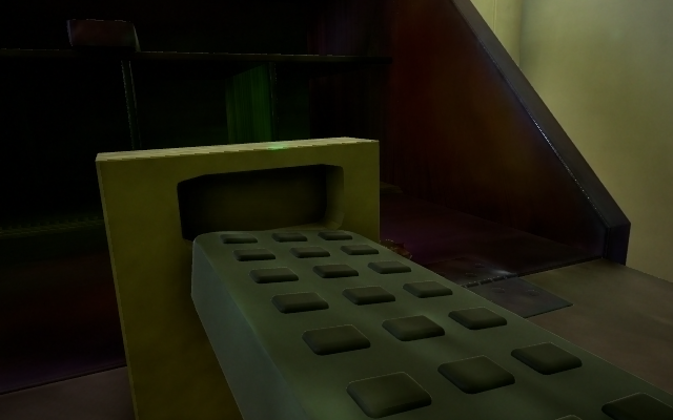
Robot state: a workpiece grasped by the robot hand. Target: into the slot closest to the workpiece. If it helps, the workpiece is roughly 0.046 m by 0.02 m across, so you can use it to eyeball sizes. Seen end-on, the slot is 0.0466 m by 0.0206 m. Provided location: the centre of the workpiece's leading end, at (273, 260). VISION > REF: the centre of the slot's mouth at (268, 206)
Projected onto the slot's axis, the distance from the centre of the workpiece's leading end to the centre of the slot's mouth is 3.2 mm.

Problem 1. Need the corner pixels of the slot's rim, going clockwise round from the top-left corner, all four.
(175, 177), (343, 161), (345, 229), (184, 256)

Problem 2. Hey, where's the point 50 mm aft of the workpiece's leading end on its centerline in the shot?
(366, 345)

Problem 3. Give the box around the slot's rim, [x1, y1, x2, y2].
[175, 161, 345, 256]

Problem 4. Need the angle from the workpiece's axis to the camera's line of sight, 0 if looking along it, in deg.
26°

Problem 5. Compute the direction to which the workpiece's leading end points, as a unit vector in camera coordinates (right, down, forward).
[-0.45, -0.21, 0.87]

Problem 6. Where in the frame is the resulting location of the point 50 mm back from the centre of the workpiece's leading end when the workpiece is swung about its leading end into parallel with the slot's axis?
(364, 343)

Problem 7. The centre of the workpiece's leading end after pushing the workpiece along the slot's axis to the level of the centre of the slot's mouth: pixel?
(270, 256)

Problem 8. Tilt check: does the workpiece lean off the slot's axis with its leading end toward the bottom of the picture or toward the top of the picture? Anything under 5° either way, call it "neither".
neither

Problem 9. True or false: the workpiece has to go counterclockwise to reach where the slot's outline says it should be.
True.

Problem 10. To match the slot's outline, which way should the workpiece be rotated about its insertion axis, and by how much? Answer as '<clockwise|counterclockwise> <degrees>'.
counterclockwise 8

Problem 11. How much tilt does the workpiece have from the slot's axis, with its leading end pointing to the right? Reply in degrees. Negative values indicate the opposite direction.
0

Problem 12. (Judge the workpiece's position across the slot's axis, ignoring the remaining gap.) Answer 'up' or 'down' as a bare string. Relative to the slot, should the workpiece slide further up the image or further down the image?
up

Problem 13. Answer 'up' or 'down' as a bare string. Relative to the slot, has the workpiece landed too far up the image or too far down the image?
down
